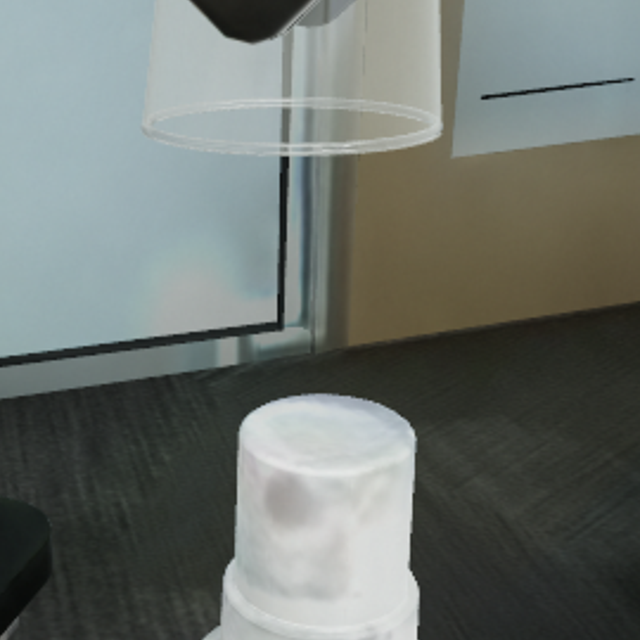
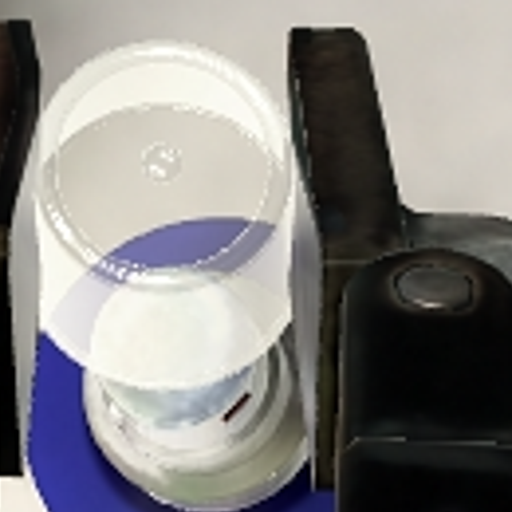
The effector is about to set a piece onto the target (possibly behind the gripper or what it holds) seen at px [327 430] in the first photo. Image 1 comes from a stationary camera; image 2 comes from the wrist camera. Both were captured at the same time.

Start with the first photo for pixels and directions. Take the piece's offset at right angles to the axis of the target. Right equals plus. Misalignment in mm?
-5 mm
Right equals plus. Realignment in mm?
5 mm
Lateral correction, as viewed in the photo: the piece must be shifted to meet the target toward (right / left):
Right
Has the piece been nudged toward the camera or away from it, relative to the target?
Away from it
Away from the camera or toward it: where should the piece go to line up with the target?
Toward it
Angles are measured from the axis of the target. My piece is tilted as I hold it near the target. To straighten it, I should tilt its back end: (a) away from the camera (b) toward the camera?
b
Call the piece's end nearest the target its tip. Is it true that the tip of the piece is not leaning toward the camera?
No
